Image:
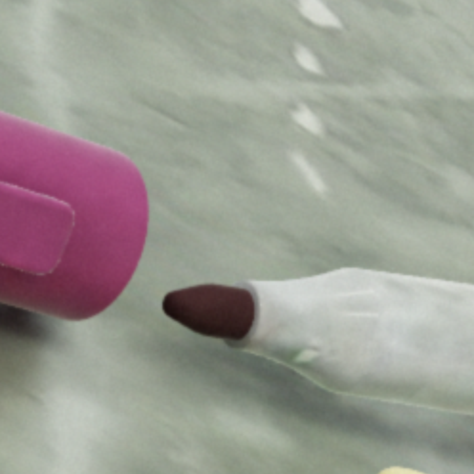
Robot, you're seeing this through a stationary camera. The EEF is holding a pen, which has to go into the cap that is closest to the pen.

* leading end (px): (165, 303)
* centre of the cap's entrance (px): (91, 235)
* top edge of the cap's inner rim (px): (113, 161)
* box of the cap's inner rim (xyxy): [40, 161, 142, 310]
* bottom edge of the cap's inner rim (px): (68, 309)
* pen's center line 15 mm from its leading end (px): (356, 332)
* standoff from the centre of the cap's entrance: 6.3 mm
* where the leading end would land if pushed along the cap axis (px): (88, 279)
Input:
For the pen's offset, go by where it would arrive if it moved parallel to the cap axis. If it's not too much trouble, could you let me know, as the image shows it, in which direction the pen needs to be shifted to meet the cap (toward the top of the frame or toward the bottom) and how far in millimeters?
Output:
Toward the top of the frame, 2.6 mm
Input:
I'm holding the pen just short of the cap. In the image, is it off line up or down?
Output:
down
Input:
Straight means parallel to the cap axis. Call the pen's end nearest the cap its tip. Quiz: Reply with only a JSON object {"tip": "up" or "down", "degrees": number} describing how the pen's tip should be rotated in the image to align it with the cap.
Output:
{"tip": "up", "degrees": 7}
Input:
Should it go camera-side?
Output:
No.
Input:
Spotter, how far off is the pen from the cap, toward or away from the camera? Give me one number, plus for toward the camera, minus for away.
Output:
+1.0 mm
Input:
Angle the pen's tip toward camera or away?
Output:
toward
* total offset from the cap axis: 2.8 mm
